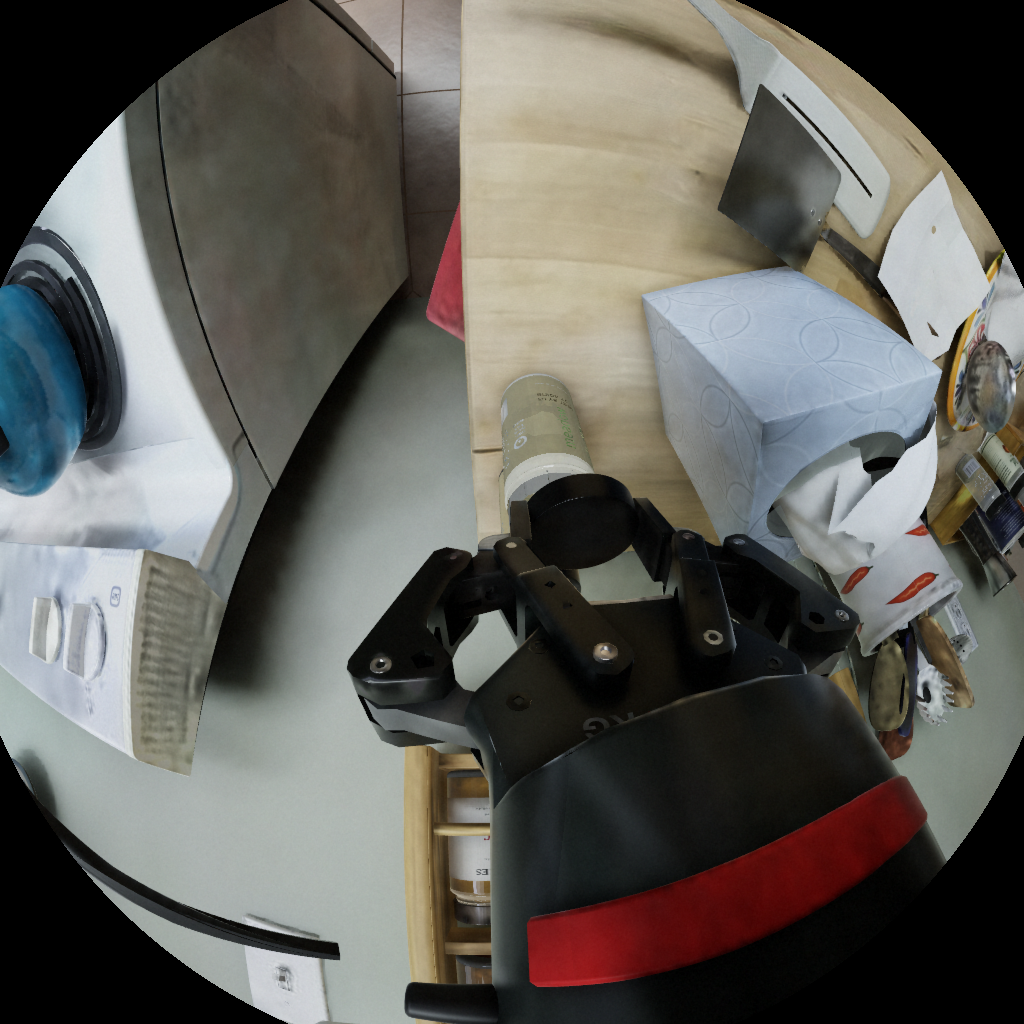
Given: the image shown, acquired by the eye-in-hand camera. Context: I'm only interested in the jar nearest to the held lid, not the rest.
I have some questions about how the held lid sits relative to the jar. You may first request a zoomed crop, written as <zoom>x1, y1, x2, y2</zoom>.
<zoom>460, 390, 680, 610</zoom>
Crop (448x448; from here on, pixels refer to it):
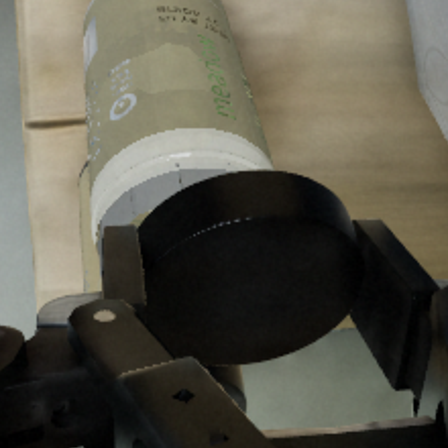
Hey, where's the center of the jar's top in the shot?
(194, 260)
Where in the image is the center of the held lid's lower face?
(241, 254)
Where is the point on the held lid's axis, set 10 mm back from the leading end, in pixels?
(249, 289)
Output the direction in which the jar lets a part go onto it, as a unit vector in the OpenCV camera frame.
[-0.05, -0.75, 0.66]
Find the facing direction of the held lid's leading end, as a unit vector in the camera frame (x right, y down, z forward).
[-0.06, -0.73, 0.68]
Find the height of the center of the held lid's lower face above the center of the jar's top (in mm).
6 mm
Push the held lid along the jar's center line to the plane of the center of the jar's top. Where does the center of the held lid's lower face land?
(236, 234)
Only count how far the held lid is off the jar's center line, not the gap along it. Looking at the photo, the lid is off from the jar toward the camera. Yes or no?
Yes
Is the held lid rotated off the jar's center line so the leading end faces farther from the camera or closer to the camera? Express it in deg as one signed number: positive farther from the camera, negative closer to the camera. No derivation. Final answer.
+1
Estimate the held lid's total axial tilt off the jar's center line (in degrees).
1°
